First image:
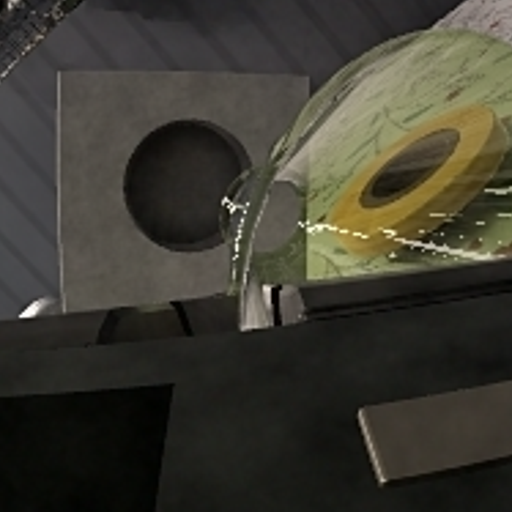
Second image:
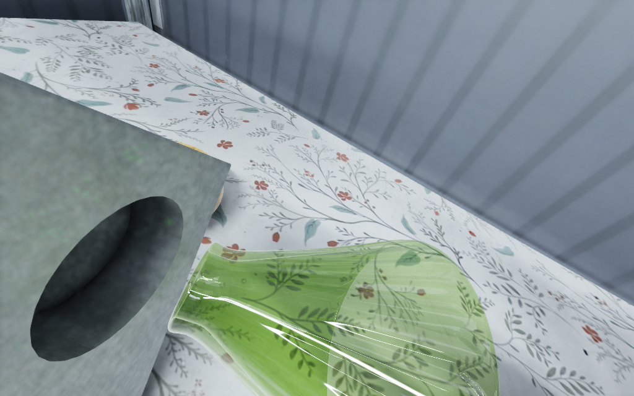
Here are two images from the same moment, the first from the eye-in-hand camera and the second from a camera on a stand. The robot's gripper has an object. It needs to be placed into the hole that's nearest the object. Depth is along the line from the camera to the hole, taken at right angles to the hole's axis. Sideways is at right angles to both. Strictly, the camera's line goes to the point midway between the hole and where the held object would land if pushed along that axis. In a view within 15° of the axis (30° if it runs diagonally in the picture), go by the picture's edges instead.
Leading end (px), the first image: (265, 214)
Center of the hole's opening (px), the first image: (190, 186)
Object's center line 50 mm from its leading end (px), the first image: (365, 250)
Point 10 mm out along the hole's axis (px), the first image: (194, 188)
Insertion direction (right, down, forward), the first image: [-0.33, -0.12, 0.94]
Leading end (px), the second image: (191, 281)
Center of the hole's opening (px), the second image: (130, 270)
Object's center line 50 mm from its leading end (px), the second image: (318, 326)
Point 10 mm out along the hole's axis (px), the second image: (166, 284)
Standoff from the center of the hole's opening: 8 mm
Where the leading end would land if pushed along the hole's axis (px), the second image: (170, 273)
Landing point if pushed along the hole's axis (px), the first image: (259, 211)
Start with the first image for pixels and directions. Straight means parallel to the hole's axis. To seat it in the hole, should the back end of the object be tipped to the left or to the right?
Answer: left
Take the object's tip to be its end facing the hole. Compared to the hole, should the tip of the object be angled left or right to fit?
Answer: Right.
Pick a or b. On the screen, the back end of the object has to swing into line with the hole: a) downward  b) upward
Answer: b
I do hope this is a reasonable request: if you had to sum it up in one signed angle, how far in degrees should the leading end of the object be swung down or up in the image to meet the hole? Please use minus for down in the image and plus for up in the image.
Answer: -5°
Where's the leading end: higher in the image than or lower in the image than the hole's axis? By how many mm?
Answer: Lower, 8 mm
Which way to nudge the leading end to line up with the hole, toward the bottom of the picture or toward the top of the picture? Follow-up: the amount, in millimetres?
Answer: Up, 8 mm
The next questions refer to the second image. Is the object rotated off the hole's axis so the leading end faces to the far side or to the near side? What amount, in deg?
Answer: Near side, 14°
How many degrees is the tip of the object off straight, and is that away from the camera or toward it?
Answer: 14°, toward the camera
